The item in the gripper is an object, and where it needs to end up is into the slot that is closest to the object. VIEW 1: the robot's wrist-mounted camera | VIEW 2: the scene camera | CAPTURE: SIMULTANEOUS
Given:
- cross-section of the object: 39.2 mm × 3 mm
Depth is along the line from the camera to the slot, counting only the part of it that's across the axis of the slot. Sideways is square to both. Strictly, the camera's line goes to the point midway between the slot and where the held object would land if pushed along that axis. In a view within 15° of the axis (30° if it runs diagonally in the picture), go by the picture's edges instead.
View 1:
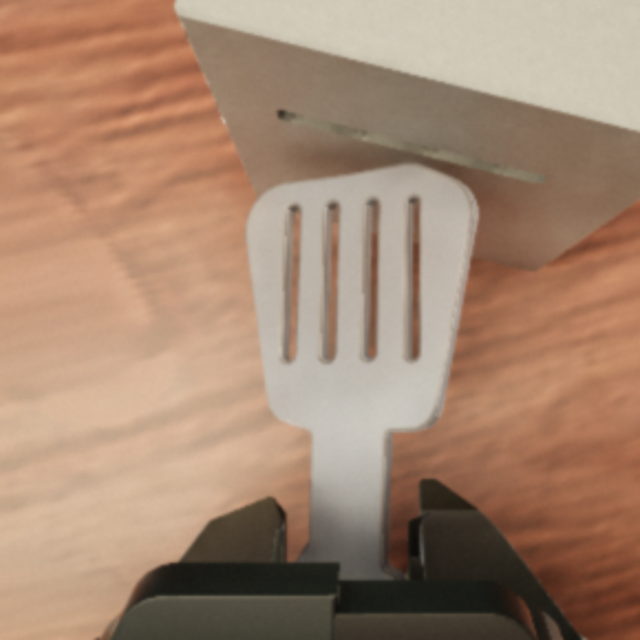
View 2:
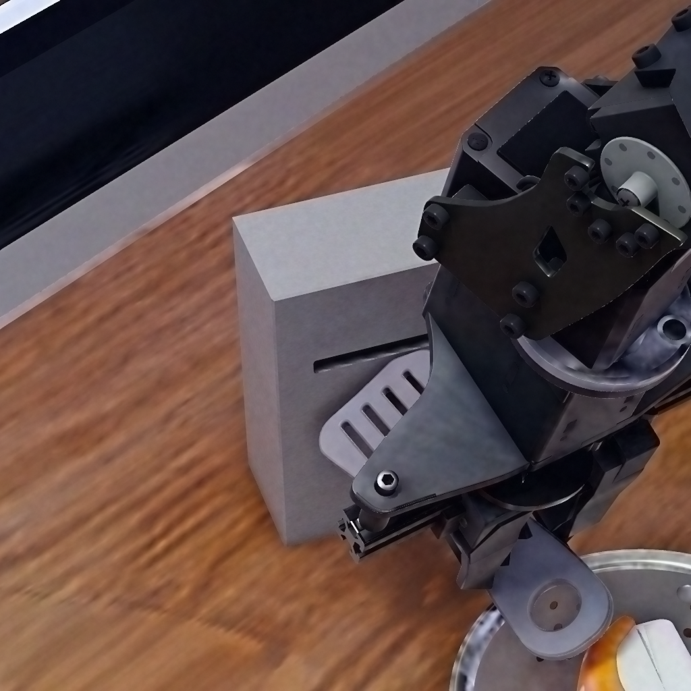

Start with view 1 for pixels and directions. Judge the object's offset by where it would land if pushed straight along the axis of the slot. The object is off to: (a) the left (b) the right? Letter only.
a
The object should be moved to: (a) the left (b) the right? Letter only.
b
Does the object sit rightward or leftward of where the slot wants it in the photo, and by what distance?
Leftward, 7.3 mm
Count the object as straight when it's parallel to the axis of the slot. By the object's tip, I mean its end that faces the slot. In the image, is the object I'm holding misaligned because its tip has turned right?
No
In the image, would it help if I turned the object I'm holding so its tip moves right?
Yes
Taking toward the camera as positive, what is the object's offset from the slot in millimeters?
-8.6 mm
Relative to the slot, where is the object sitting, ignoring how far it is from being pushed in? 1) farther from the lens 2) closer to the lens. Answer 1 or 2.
1
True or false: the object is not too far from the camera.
False
